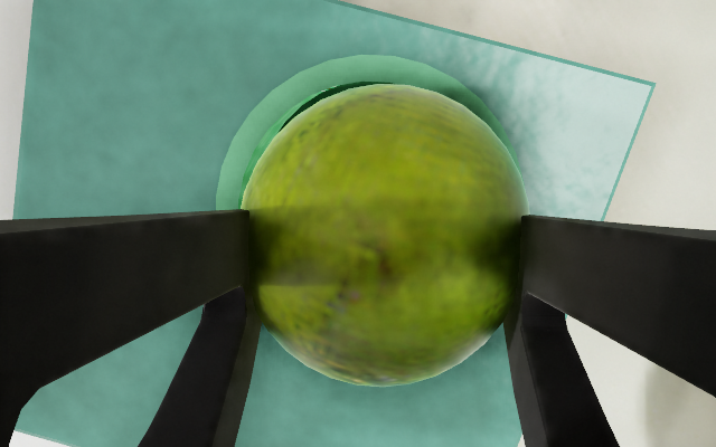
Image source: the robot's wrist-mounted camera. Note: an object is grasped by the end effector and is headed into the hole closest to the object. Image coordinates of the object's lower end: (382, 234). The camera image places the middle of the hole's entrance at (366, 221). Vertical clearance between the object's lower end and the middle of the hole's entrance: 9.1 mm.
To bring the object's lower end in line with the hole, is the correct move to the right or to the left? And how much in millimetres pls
Left, 3.1 mm
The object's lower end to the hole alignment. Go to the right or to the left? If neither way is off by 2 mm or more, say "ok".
Left
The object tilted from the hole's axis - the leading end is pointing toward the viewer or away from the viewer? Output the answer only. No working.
Away
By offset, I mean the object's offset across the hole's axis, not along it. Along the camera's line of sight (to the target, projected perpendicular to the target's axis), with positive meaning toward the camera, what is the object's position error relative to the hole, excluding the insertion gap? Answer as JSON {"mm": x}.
{"mm": 0.9}
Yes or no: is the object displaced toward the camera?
Yes
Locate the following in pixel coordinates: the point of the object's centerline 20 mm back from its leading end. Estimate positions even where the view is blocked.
(375, 270)
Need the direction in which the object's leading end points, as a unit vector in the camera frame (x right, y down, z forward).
[0.09, -0.20, 0.98]
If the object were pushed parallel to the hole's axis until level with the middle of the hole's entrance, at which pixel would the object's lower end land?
(385, 220)
